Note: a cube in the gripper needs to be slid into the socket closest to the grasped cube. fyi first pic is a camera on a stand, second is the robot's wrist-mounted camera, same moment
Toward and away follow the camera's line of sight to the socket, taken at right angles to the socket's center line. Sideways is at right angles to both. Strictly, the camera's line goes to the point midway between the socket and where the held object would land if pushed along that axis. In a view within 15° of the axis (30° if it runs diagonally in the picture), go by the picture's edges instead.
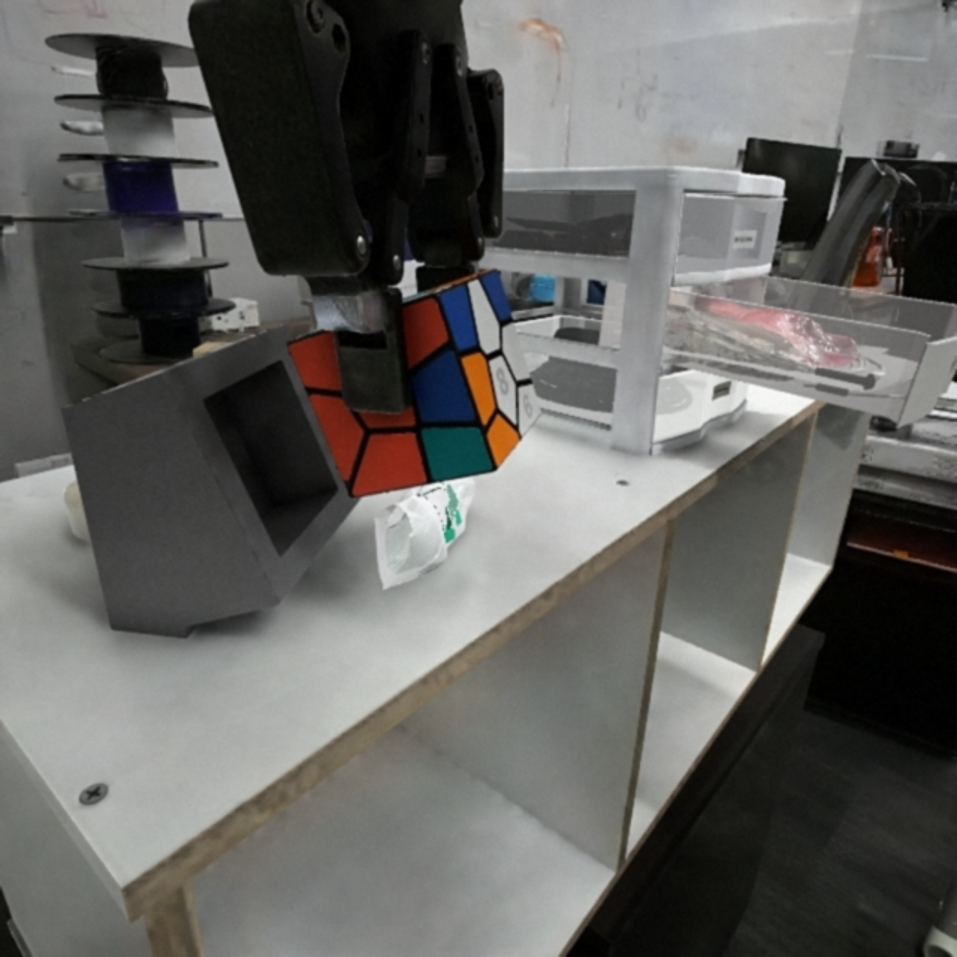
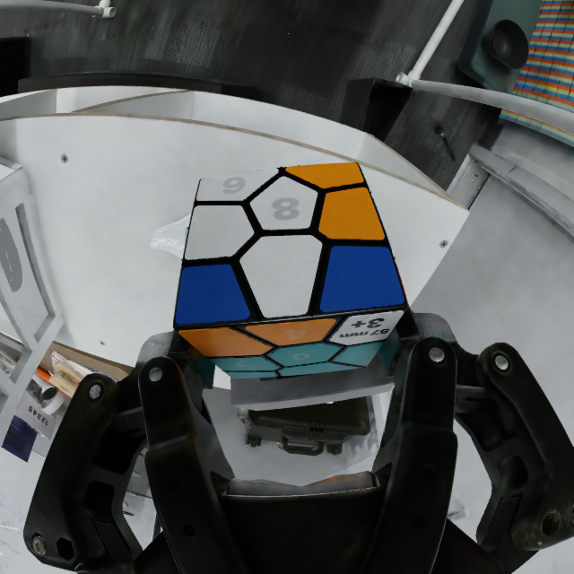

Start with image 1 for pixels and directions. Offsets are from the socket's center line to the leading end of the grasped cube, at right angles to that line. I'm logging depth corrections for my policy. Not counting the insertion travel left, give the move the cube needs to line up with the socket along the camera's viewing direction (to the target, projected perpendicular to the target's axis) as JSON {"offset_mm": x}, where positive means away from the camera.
{"offset_mm": 2}

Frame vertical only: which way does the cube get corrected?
Toward the bottom

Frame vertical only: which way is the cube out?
Toward the top

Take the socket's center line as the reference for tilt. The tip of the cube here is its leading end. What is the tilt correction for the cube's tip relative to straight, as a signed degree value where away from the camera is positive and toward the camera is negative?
-10°

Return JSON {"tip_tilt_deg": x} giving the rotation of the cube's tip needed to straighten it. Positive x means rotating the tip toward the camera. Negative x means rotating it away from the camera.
{"tip_tilt_deg": 10}

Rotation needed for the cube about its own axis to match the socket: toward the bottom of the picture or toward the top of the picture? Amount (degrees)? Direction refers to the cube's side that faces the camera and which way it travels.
1 degree down

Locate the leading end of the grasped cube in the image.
x=358, y=399

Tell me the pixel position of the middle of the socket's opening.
x=280, y=451

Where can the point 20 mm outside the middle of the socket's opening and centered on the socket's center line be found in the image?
x=324, y=438

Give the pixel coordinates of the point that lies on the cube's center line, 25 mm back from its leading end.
x=415, y=384

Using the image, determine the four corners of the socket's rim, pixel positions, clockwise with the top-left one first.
x=201, y=399, x=281, y=359, x=339, y=490, x=279, y=558

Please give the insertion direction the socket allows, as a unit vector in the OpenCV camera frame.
[-0.93, 0.25, 0.26]

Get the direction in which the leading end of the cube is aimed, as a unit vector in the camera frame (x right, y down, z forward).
[-0.89, 0.17, 0.42]

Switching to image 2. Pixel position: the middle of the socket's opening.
x=307, y=322

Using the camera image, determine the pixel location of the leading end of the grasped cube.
x=294, y=312

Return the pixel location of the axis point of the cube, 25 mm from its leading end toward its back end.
x=290, y=284

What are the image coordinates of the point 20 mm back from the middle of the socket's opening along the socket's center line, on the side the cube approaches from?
x=299, y=309

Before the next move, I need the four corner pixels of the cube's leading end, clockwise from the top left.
x=233, y=266, x=346, y=255, x=367, y=367, x=230, y=379

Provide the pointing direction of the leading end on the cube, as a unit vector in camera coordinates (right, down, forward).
[0.08, 0.50, 0.86]

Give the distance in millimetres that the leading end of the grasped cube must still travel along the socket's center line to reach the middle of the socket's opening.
39 mm

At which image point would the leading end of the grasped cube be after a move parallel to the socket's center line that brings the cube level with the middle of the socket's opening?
x=310, y=339

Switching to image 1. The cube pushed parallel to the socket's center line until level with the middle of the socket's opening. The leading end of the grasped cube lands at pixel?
x=268, y=427
